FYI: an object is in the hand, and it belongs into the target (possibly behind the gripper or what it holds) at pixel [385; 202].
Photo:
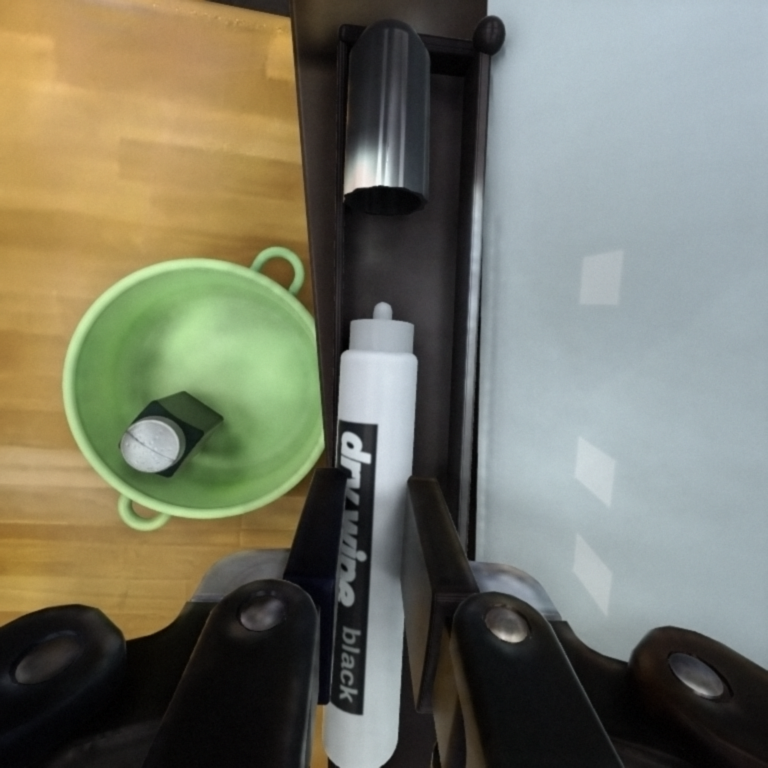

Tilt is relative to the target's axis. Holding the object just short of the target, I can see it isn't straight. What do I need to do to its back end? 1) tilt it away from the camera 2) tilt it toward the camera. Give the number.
1
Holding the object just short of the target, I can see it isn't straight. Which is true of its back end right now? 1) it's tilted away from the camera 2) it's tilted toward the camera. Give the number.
2
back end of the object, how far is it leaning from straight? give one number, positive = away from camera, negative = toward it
-5°
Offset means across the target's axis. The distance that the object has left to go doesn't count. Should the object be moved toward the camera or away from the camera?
toward the camera
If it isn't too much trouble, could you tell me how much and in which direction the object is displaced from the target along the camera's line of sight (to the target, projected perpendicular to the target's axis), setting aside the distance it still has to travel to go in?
1.8 mm away from the camera
